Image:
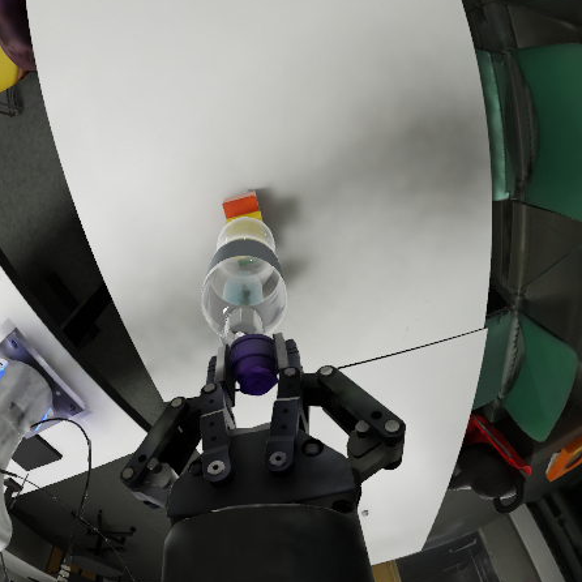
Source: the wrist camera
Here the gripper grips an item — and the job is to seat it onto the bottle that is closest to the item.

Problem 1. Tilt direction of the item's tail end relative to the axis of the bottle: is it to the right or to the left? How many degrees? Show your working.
Leading end at (253, 351)
20 mm back along its center line: (255, 374)
If it were straight, that would be at (254, 369)
The difference has a component of 1.8 px to the right
At about 1.65 px/mm, that's 1.8 / 1.65 = 1.1 mm
Its tail end leans asin(1.1 / 20) = 3° that way, so its leading end points to the left
Answer: 3° right
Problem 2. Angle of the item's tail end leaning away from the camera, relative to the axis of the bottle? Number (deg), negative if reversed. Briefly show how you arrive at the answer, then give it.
If it were straight, the item would be seen about 35° from end-on
It's seen about 46° from end-on
Its tail end leans 46 - 35 = 11° further from the camera, so its leading end points nearer to the camera
Answer: 11
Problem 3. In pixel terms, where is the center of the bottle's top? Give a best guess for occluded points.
(243, 338)
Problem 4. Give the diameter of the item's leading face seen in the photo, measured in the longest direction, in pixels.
49
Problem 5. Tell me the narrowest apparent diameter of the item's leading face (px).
34
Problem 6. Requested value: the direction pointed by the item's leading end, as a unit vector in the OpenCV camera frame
[-0.10, -0.64, 0.76]
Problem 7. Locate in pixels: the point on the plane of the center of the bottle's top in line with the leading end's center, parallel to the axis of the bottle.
(253, 340)
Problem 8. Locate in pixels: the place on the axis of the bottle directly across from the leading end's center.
(243, 349)
